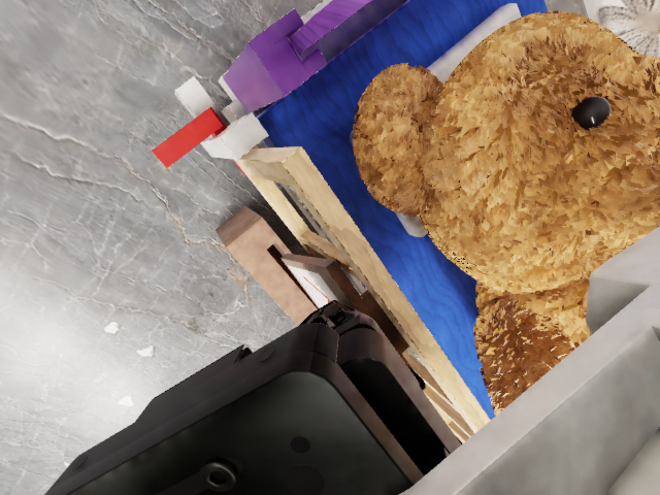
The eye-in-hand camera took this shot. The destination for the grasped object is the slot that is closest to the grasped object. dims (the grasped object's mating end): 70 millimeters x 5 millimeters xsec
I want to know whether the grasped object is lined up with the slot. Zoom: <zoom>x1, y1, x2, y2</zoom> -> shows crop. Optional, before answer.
<zoom>230, 210, 380, 360</zoom>
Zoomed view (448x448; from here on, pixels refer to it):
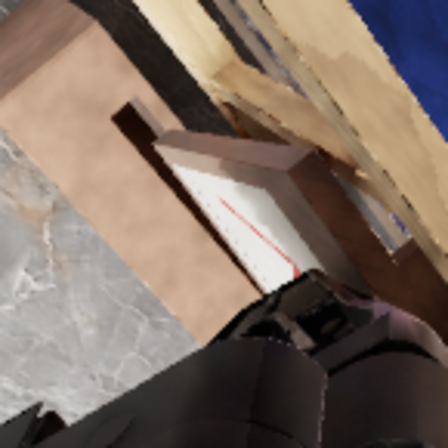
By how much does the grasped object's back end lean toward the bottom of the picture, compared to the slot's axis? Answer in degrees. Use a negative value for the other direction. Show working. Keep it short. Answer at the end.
Leading end at (262, 270)
10 mm back along its center line: (277, 277)
If it were straight, that would be at (280, 287)
The difference has a component of 10.0 px toward the top of the picture
At about 4.73 px/mm, that's 10.0 / 4.73 = 2.1 mm
Its back end leans asin(2.1 / 10) = 12° that way, so its leading end points toward the bottom of the picture
So: -12
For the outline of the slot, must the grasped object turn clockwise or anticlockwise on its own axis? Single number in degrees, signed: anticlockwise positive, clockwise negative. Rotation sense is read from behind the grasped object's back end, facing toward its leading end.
4
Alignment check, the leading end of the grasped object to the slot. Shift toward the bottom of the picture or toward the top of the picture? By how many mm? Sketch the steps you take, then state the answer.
Leading end at (262, 270), slot at (223, 225)
Gap along the axis ≈ 21.0 mm
Pushed straight in, it lands at (228, 237)
Its miss has a component of 12.4 px toward the bottom of the picture
Scale that way ≈ 4.26 px/mm
Offset = 12.4 / 4.26 = 2.9 mm
So: 2.9 mm up
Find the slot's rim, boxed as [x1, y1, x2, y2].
[109, 95, 323, 341]
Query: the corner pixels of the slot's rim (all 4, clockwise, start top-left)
(109, 118), (136, 95), (323, 320), (300, 341)
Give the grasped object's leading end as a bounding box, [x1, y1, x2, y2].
[152, 128, 364, 403]
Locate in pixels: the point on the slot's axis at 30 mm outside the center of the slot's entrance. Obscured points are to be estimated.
(271, 273)
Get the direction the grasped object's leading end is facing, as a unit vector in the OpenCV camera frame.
[-0.33, -0.02, 0.94]
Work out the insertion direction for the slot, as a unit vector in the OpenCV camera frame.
[-0.38, -0.22, 0.90]
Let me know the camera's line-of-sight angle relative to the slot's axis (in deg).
27
